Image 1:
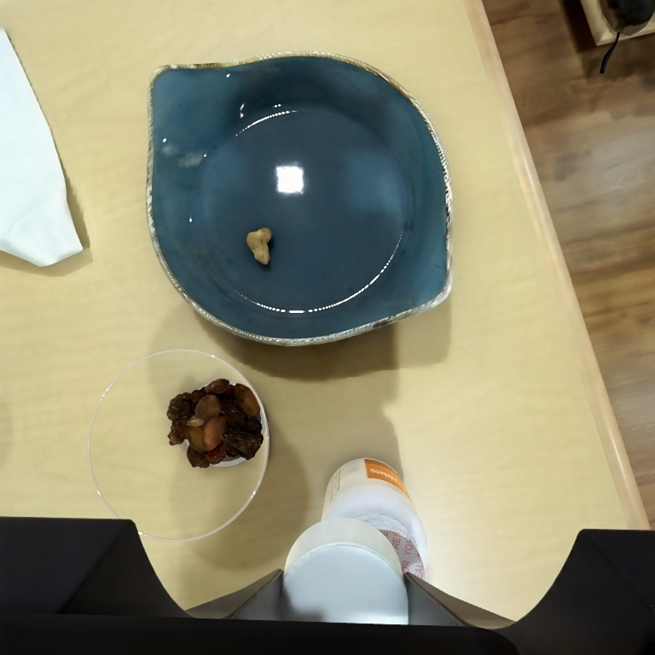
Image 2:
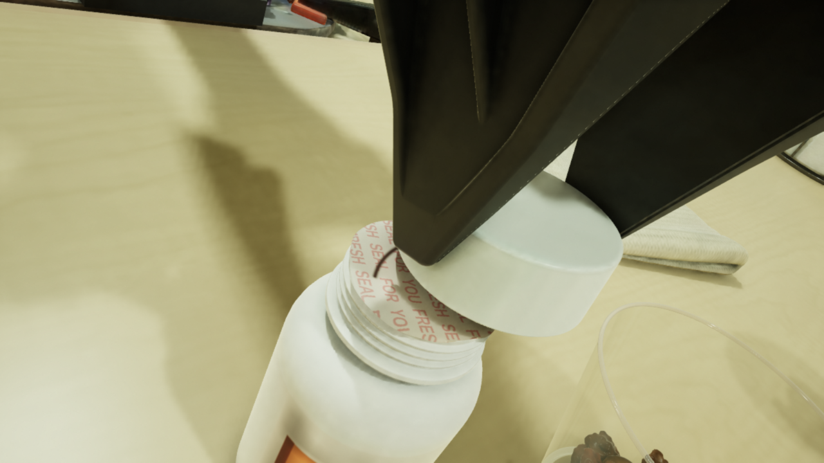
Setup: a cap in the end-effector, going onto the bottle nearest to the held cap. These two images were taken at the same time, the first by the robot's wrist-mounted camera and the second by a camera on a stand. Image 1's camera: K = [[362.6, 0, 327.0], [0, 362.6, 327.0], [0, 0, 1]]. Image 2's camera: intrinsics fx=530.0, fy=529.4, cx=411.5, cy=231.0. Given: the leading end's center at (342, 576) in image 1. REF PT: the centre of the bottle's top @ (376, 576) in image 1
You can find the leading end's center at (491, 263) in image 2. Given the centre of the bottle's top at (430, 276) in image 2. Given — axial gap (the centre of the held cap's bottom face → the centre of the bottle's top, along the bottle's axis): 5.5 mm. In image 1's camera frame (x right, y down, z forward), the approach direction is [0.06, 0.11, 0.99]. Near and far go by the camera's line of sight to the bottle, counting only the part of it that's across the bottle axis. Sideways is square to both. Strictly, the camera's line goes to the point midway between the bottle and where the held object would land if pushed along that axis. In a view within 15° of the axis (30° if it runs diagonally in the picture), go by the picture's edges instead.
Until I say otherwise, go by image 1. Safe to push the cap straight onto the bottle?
No. Tilt the cap's back end 5.3 degrees closer to the camera, pivoting on its leading end. Shift the cap 0.0127 m right and 0.0031 m farther from the camera. Then push it straight on.
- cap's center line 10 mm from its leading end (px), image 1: (343, 595)
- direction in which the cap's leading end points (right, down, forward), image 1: [0.03, 0.02, 1.00]
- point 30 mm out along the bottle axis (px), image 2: (493, 163)
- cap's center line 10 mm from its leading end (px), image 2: (510, 227)
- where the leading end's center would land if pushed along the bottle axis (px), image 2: (480, 280)
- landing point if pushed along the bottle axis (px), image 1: (343, 568)
